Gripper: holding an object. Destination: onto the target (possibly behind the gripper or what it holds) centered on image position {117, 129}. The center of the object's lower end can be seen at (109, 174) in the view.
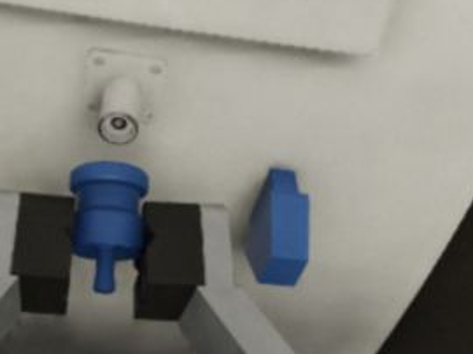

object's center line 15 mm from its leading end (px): (105, 252)
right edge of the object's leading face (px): (148, 177)
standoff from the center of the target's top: 1.4 cm
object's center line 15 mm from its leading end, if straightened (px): (101, 232)
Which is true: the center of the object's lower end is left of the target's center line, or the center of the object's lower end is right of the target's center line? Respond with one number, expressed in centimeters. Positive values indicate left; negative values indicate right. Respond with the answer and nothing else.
0.0
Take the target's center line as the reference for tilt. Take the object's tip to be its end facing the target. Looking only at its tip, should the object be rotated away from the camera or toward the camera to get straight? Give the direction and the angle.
Away from the camera, 27.5°
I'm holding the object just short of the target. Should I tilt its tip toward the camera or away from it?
Away from the camera.
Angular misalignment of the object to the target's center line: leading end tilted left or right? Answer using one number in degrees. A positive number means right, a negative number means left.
-4.8
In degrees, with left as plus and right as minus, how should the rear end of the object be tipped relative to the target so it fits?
+4.8°
